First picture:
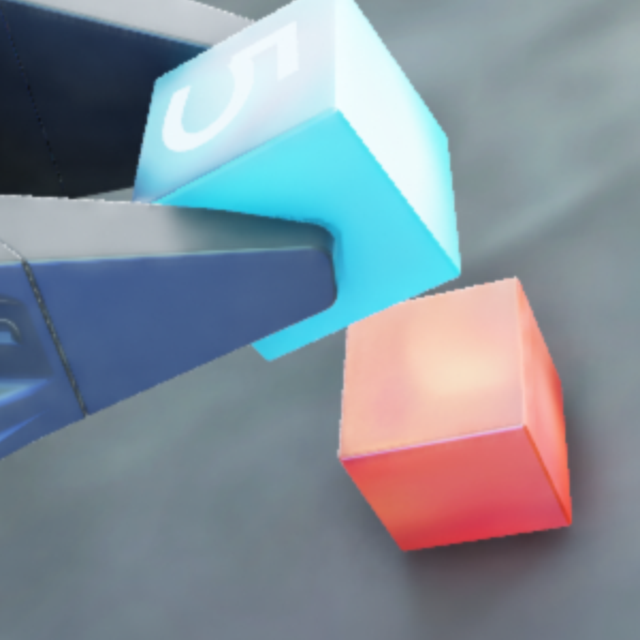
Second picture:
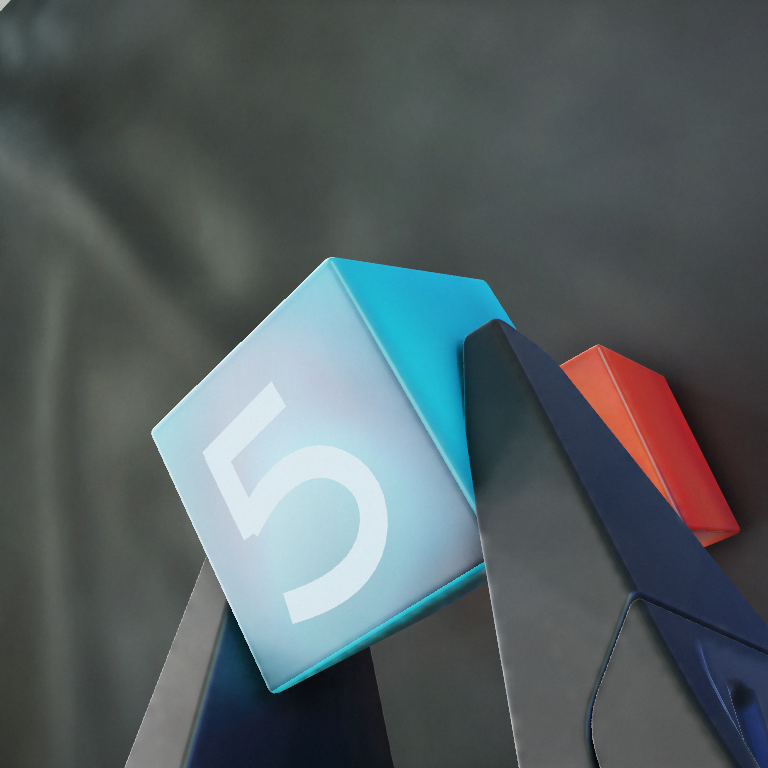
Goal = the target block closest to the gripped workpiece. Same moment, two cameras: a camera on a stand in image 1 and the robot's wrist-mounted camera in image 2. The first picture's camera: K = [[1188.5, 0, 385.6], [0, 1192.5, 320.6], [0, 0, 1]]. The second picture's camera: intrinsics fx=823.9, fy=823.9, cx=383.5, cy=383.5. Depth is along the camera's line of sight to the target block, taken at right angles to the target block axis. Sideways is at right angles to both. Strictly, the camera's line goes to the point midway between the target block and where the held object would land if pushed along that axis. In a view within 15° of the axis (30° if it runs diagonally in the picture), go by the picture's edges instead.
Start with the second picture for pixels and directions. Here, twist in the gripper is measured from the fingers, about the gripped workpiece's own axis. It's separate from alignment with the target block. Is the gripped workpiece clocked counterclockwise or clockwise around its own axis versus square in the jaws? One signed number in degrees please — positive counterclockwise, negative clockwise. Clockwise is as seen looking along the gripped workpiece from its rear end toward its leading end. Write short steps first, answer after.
Across its leading end, its midline runs from [398, 350] to [521, 561]
Square in the fingers, that would run from [409, 342] to [508, 568]
So it's rolled about 8° counterclockwise
Answer: 8
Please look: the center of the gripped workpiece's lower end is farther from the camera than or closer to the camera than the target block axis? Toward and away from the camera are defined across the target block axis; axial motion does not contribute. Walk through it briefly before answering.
The second picture: leading end at [457, 451], target block at [552, 474]
The first picture: leading end at [361, 246], target block at [429, 364]
Let g be the gap along the axis, d the offset away from the second picture's camera, and s the offset downward in the second picture
s ≈ -0.8 mm
In the second picture it looks 11.5 mm out along the axis: 0.43 g + 0.9 d + 0.01 s = 11.5
In the first picture it looks 18.8 mm out along the axis: 0.67 g + 0.41 d + 0.62 s = 18.8
Solving: g = 29.6 mm, d = -1.4 mm
Answer: Closer
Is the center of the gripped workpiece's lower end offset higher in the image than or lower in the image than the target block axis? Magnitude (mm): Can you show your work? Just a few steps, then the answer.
Leading end at [457, 451], target block at [552, 474]
Gap along the axis ≈ 30.0 mm
Pushed straight on, it lands at [562, 470]
Its miss has a component of 5.5 px up in the image
Scale that way ≈ 6.66 px/mm
Offset = 5.5 / 6.66 = 0.8 mm
Answer: Higher, 0.8 mm
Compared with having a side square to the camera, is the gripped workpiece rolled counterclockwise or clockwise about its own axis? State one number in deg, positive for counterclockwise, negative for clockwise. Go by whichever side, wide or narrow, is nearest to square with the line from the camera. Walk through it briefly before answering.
Across its leading end, its midline runs from [398, 350] to [521, 561]
Square to the camera, that would run from [432, 331] to [483, 574]
So it's rolled about 21° counterclockwise
Answer: 21
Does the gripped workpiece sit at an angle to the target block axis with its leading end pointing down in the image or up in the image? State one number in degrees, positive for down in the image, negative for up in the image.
-11
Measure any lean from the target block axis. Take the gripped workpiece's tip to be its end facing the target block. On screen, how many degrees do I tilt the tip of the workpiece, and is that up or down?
11°, down
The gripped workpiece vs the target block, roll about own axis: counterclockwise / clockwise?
Counterclockwise
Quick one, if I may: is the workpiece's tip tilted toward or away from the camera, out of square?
Away
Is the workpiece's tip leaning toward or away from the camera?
It's leaning away from the camera.
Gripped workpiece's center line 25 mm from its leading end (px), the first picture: [257, 119]
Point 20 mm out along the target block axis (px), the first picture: [386, 283]
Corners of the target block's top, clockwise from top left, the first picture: [346, 310], [518, 273], [527, 426], [335, 460]
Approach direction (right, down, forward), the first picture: [0.34, 0.61, 0.71]
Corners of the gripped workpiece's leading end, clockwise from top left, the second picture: [322, 413], [485, 277], [627, 498], [431, 615]
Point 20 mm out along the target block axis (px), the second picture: [486, 463]
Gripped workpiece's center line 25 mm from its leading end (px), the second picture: [329, 477]
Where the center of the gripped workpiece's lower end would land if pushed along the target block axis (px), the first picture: [428, 372]
